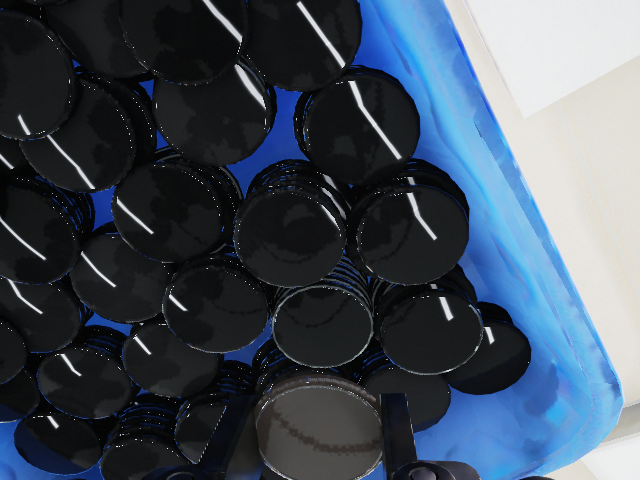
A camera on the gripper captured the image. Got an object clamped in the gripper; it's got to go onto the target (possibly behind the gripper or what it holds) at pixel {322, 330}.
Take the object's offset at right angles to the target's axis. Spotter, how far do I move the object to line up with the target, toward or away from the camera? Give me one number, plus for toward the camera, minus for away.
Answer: -9.5 mm
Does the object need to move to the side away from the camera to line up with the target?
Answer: Yes
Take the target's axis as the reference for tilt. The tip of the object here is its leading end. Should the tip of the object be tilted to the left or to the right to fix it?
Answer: The tip should be tilted to the left.
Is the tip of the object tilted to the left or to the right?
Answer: The tip is tilted to the right.
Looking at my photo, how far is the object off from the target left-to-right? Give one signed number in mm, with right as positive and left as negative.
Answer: -1.2 mm
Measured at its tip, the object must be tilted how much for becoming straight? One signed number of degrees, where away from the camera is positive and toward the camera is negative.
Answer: -2°
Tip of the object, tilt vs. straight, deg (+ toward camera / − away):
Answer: -2°
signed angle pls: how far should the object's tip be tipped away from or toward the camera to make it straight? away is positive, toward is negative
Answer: -2°
